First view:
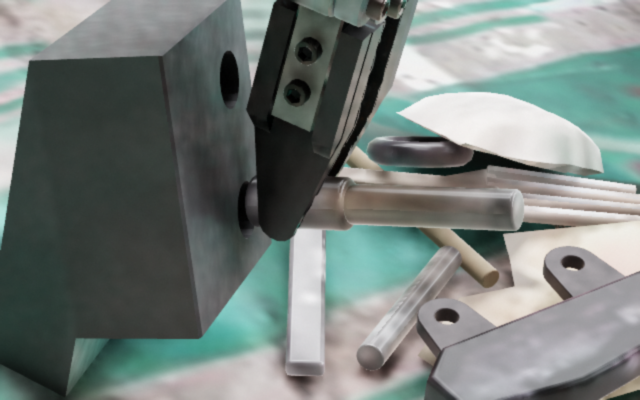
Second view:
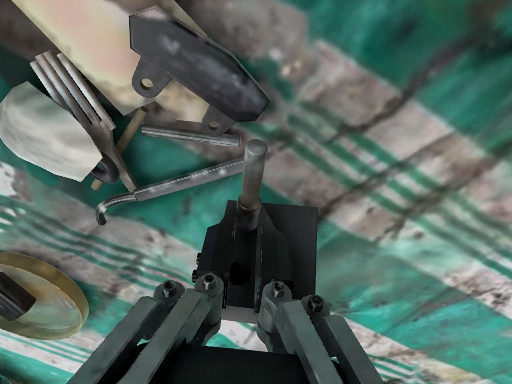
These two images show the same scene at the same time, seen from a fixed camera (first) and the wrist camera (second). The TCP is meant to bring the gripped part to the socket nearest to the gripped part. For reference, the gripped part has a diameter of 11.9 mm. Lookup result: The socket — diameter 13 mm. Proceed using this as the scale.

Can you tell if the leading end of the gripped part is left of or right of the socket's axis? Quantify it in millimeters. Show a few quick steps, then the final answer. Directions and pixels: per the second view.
Leading end at (247, 223), socket at (248, 221)
Gap along the axis ≈ 2.2 mm
Pushed straight in, it lands at (247, 225)
Its miss has a component of 1.0 px left
Scale that way ≈ 1.77 px/mm
Offset = 1.0 / 1.77 = 0.6 mm
Final answer: left, 0.6 mm
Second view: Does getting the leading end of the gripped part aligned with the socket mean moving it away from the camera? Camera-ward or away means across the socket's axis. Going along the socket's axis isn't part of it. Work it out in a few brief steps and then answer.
The second view: leading end at (247, 223), socket at (248, 221)
The first view: leading end at (254, 200), socket at (246, 209)
Let g be the gap along the axis, d the offset away from the second view's camera, and s the offset to the right in the second view
s ≈ -0.5 mm
In the second view it looks -0.7 mm out along the axis: 0.52 g + 0.85 d = -0.7
In the first view it looks 1.8 mm out along the axis: 0.95 g + 0.19 d - 0.25 s = 1.8
Solving: g = 2.2 mm, d = -2.2 mm
Final answer: yes
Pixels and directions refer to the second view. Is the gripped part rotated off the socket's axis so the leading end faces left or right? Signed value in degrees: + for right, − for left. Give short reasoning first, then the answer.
Leading end at (247, 223)
50 mm back along its center line: (252, 164)
If it were straight, that would be at (237, 163)
The difference has a component of 15.1 px right
At about 2.34 px/mm, that's 15.1 / 2.34 = 6.5 mm
Its rear end leans asin(6.5 / 50) = 7° that way, so its leading end points left
Final answer: -7
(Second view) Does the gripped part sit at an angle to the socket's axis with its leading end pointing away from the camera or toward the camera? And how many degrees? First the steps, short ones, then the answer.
Leading end at (247, 223)
50 mm back along its center line: (252, 164)
If it were straight, that would be at (237, 163)
The difference has a component of 3.2 px toward the camera
At about 1.75 px/mm, that's 3.2 / 1.75 = 1.8 mm
Its rear end leans asin(1.8 / 50) = 2° that way, so its leading end points away from the camera
Final answer: away, 2°
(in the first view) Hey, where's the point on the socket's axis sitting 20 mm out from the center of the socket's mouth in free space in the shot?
(332, 208)
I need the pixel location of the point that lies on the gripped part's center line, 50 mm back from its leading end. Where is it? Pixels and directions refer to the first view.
(466, 208)
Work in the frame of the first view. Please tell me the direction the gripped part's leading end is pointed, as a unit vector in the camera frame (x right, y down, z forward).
[-0.92, -0.04, 0.39]
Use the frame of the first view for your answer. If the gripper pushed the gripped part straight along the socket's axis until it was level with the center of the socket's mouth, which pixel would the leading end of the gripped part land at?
(245, 200)
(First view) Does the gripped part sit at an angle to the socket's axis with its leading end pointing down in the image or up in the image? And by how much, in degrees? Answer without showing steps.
up, 3°
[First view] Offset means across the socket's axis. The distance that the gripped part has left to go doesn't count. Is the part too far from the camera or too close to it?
Too close to the camera, by 0.9 mm.
